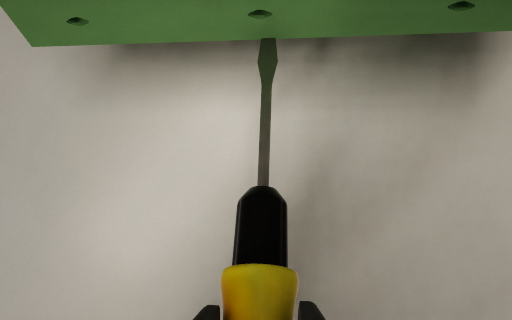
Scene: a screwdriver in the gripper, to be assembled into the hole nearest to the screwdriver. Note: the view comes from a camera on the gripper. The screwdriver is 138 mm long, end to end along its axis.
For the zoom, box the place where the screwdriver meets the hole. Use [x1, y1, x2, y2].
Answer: [210, 0, 360, 150]
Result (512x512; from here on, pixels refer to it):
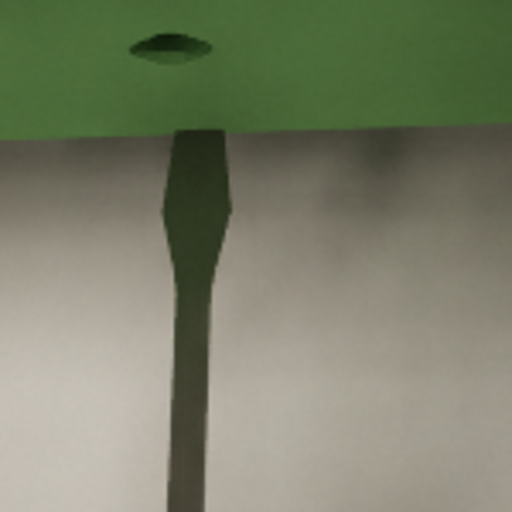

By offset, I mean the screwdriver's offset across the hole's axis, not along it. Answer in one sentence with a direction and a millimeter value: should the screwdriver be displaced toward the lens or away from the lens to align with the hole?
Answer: It should be displaced 7.1 mm toward the lens.

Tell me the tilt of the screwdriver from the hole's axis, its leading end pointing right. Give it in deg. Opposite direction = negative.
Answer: -1
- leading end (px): (199, 130)
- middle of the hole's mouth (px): (171, 49)
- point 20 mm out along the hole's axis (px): (156, 257)
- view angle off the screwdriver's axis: 51 degrees
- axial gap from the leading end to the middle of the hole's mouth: 1.9 mm
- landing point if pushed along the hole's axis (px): (200, 112)
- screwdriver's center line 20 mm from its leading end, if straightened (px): (187, 336)
